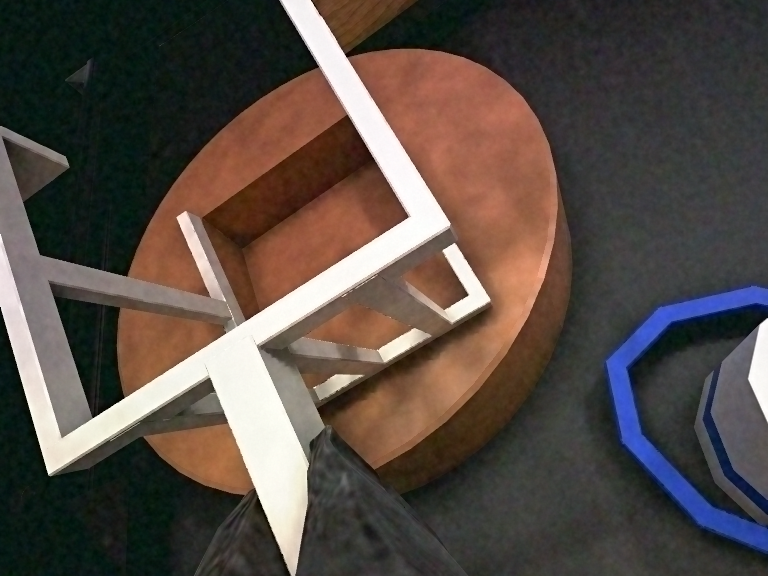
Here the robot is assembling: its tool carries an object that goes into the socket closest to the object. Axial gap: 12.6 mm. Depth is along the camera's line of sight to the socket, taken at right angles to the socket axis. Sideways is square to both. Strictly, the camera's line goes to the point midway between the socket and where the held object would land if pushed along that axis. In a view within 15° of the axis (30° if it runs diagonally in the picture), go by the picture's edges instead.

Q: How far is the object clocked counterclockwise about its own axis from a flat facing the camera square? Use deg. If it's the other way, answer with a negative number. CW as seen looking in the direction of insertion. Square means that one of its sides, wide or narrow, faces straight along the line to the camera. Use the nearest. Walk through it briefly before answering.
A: Across its leading end, its midline runs from [232, 319] to [426, 195]
Square to the camera, that would run from [266, 362] to [383, 158]
So it's rolled about 30° clockwise
So: -30

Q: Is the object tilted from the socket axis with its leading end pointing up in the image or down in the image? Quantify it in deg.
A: up, 6°

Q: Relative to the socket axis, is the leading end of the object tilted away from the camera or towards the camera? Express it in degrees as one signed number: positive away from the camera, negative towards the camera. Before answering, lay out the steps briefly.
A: If it were straight, the object would be seen about 44° from end-on
It's seen about 26° from end-on
Its back end leans 44 - 26 = 18° towards the camera, so its leading end points away from the camera
So: +18

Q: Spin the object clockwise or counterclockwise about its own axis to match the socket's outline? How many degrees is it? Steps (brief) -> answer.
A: Across its leading end, its midline runs from [232, 319] to [426, 195]
Matched to the socket, that would run from [232, 321] to [425, 194]
So it's rolled about 1° clockwise
So: counterclockwise, 1°

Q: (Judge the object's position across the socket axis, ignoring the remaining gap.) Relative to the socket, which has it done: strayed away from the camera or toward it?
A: toward

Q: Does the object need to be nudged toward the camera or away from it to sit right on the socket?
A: Away from it

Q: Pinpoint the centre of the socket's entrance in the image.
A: [300, 231]

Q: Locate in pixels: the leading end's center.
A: [325, 260]

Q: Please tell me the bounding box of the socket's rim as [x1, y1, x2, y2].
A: [201, 111, 437, 377]

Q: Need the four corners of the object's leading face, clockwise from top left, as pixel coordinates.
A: [189, 223], [367, 101], [494, 305], [280, 430]

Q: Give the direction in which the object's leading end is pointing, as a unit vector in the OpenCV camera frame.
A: [0.28, 0.17, 0.94]

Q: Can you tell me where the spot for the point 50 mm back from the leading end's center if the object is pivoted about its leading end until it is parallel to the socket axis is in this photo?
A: [203, 147]

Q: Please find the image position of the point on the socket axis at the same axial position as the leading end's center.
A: [279, 211]

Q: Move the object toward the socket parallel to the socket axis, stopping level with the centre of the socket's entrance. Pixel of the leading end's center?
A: [346, 279]

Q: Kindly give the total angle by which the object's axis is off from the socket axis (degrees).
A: 19°
